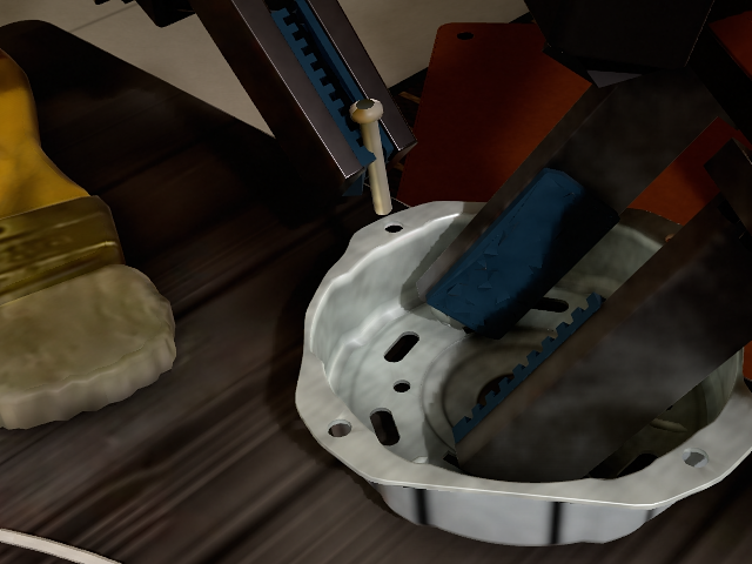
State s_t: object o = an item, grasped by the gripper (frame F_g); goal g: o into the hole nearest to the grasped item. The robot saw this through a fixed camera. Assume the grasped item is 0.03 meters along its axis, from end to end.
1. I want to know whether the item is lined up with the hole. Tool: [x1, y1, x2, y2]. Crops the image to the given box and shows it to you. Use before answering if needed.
[300, 110, 450, 260]
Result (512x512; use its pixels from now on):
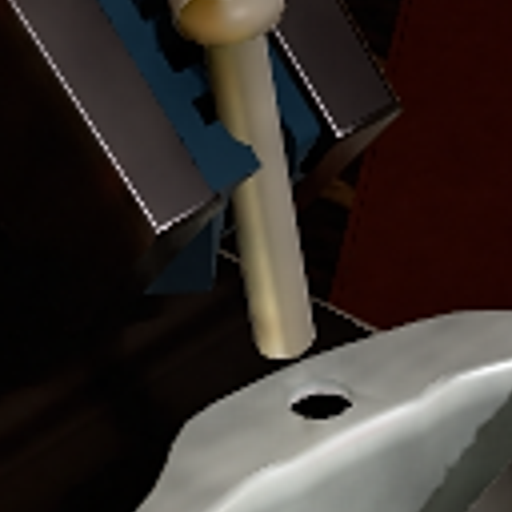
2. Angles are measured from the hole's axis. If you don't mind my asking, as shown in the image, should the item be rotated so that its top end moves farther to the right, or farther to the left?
Its top end should move 4.5° farther to the right.
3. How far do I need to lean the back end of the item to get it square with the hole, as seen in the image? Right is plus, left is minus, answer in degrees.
4.5°
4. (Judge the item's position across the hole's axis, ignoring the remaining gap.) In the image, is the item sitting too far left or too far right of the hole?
Left
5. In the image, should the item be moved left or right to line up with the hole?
Right
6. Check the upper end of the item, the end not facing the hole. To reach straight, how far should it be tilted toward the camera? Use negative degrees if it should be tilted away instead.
-3.0°
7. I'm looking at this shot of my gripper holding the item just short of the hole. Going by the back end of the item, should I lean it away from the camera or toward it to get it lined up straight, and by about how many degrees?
Away from the camera, 3.0°
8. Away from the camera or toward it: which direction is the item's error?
Away from the camera.
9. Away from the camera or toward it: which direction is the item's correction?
Toward the camera.
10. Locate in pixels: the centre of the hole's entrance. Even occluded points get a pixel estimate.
[320, 399]
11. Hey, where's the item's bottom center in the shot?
[286, 346]
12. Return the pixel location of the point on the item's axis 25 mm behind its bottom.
[234, 46]
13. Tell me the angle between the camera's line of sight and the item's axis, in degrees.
51.8°
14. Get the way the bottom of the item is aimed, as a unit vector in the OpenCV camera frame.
[0.14, 0.73, 0.67]
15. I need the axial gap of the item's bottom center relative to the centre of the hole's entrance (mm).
2.9 mm
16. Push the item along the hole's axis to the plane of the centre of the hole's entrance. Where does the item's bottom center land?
[288, 379]
